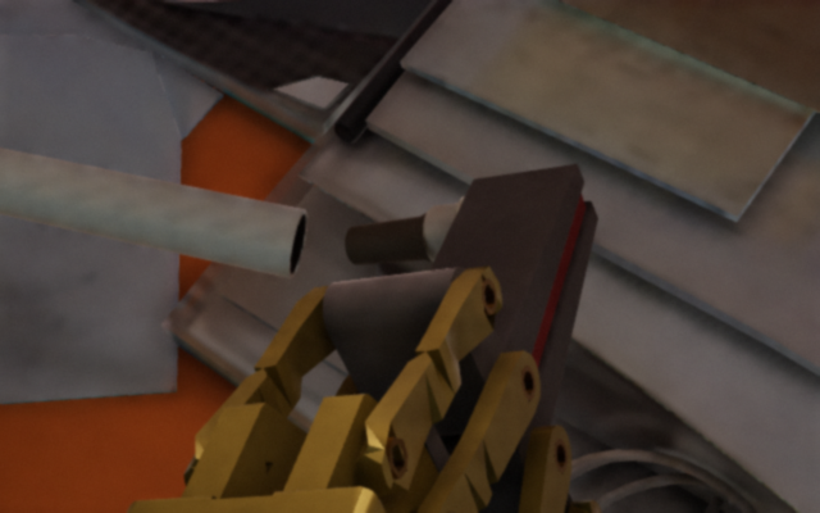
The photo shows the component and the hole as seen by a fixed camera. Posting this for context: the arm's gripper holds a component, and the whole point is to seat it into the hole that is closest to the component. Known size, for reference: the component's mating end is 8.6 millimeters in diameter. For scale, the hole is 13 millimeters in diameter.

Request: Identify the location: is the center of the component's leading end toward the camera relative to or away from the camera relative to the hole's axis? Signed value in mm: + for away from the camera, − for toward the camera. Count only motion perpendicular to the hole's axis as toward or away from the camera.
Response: -1.6
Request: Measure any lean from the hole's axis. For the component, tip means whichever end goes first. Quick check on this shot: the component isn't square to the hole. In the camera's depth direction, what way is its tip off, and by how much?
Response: Away from the camera, 18°
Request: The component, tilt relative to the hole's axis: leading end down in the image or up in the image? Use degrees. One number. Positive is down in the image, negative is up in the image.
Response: 16
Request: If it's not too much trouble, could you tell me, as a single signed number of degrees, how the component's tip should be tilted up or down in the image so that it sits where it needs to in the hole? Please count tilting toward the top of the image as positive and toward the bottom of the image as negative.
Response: +16°
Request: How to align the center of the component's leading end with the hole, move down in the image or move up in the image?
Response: down
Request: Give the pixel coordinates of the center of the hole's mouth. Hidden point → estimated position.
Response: x=298, y=244
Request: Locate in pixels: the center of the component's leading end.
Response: x=352, y=246
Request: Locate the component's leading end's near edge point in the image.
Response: x=343, y=246
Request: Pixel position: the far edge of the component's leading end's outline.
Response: x=360, y=246
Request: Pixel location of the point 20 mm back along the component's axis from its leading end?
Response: x=439, y=236
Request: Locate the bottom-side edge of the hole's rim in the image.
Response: x=292, y=274
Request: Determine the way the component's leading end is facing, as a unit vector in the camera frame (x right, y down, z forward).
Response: [-0.91, 0.10, 0.39]
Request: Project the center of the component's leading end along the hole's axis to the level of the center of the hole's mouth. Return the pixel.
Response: x=298, y=235
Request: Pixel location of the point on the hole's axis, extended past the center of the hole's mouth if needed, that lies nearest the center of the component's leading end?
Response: x=351, y=255
